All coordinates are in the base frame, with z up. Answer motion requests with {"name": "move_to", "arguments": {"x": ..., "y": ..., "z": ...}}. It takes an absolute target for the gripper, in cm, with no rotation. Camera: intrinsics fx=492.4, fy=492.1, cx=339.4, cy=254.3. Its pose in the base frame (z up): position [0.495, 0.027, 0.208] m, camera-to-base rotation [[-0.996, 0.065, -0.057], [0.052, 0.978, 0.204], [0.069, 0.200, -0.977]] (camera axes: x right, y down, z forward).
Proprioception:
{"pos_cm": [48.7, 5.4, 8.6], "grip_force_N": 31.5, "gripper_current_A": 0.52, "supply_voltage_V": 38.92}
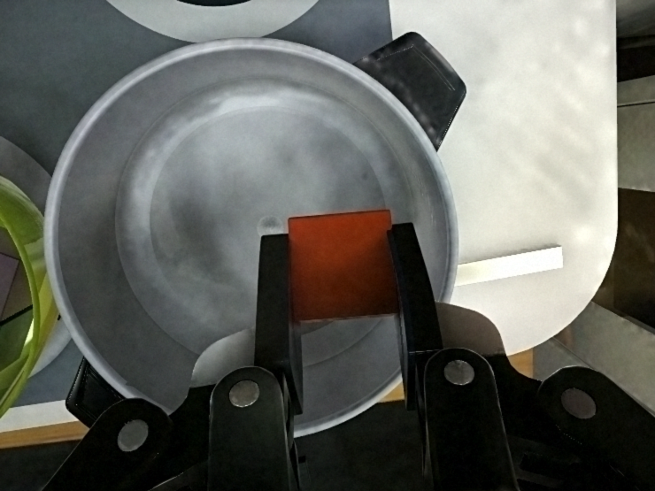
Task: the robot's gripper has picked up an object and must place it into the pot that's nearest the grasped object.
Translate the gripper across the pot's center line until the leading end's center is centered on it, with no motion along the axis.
{"name": "move_to", "arguments": {"x": 51.2, "y": 4.9, "z": 8.6}}

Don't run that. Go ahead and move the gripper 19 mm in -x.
{"name": "move_to", "arguments": {"x": 46.8, "y": 5.4, "z": 8.6}}
